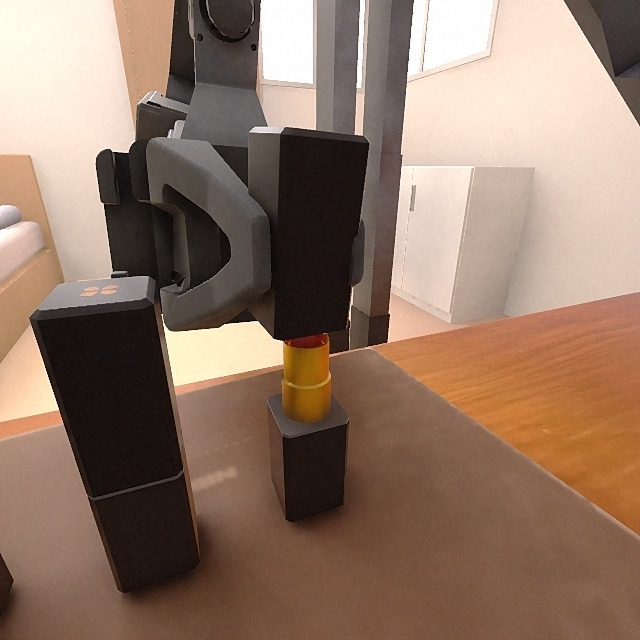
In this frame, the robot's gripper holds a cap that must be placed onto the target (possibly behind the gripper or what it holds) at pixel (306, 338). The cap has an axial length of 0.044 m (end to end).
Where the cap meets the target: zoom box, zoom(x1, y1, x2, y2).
zoom(180, 90, 490, 400)
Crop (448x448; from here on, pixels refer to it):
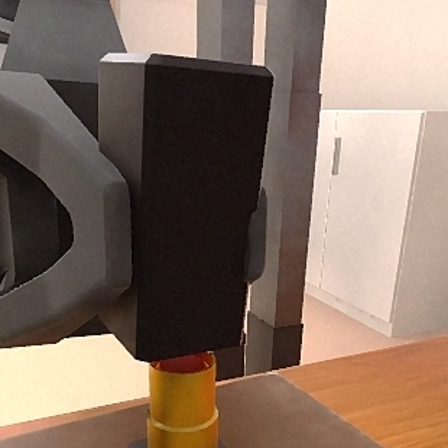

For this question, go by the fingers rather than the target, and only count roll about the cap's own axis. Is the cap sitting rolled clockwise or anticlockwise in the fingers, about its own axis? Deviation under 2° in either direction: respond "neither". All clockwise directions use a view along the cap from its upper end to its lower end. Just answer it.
Anticlockwise

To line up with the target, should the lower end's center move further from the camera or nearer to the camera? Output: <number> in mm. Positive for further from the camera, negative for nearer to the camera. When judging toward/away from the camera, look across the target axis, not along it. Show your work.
Lower end at x=169, y=329, target at x=182, y=359
Gap along the axis ≈ 8.0 mm
Pushed straight on, it lands at x=170, y=368
Its miss has a component of 8.9 px nearer to the camera
Scale that way ≈ 2.31 px/mm
Offset = 8.9 / 2.31 = 3.9 mm
Final answer: 3.9

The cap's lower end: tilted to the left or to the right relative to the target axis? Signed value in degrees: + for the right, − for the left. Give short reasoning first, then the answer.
Lower end at x=169, y=329
30 mm back along its center line: x=179, y=157
If it were straight, that would be at x=166, y=156
The difference has a component of 13.8 px to the right
At about 6.28 px/mm, that's 13.8 / 6.28 = 2.2 mm
Its upper end leans asin(2.2 / 30) = 4° that way, so its lower end points to the left
Final answer: -4
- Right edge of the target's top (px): x=215, y=358
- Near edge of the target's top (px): x=182, y=374
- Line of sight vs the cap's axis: 65°
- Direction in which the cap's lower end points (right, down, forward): [-0.08, 0.90, 0.42]
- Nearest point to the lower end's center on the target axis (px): x=181, y=321
